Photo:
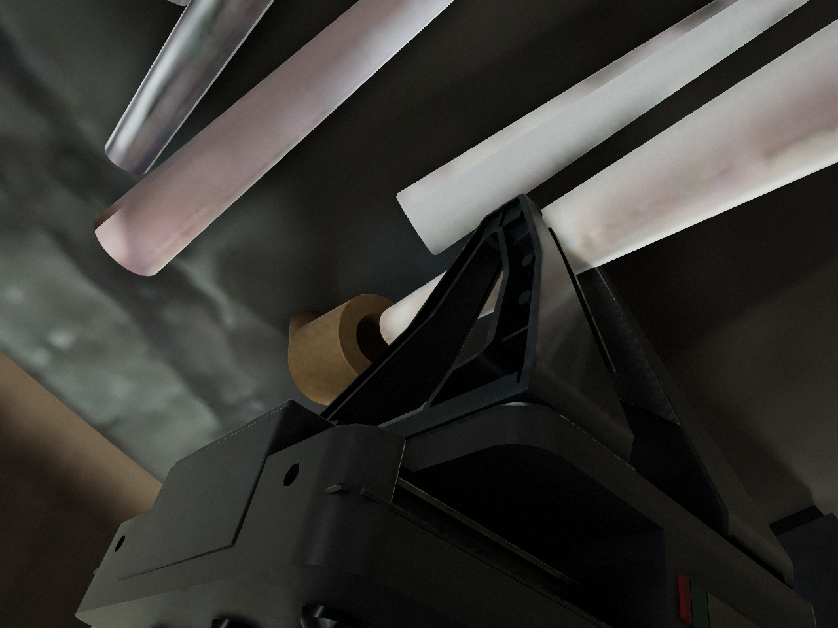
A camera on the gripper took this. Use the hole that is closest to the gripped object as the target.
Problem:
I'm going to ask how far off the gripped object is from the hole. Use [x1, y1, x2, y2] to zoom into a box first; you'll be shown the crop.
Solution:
[290, 260, 450, 420]
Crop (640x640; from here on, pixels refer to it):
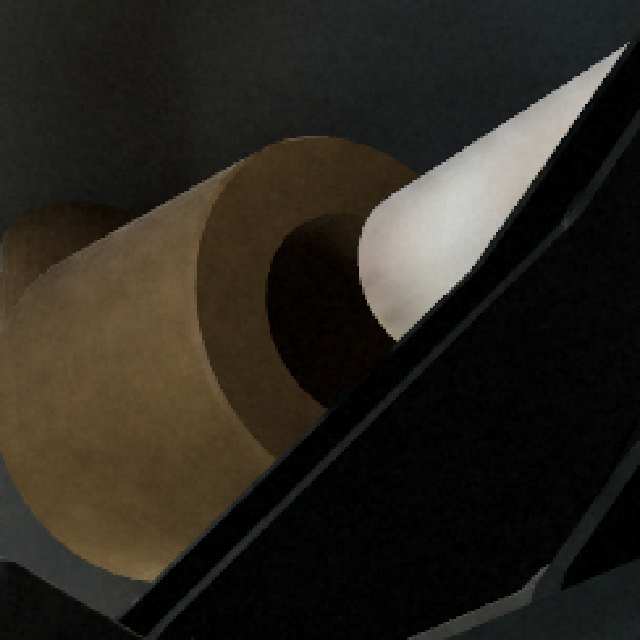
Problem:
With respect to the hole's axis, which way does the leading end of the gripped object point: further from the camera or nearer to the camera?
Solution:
nearer
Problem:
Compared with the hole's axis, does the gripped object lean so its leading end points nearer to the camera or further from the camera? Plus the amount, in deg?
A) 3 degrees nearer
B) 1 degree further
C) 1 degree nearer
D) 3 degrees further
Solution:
A
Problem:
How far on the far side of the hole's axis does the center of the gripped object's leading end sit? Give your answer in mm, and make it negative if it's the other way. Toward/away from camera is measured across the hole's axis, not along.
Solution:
-5.2
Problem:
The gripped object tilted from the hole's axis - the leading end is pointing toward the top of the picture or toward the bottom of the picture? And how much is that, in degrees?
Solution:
down, 3 degrees
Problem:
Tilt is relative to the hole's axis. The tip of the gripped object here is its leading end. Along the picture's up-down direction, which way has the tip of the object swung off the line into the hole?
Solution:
Downward
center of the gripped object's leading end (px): (424, 281)
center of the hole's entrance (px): (356, 316)
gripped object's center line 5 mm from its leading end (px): (467, 258)
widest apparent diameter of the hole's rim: 216 px
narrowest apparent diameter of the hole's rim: 168 px
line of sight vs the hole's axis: 39 degrees
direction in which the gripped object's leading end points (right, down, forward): [-0.64, 0.35, 0.69]
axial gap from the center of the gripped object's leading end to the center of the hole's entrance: 15.0 mm
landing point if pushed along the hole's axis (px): (307, 334)
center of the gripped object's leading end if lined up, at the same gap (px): (473, 263)
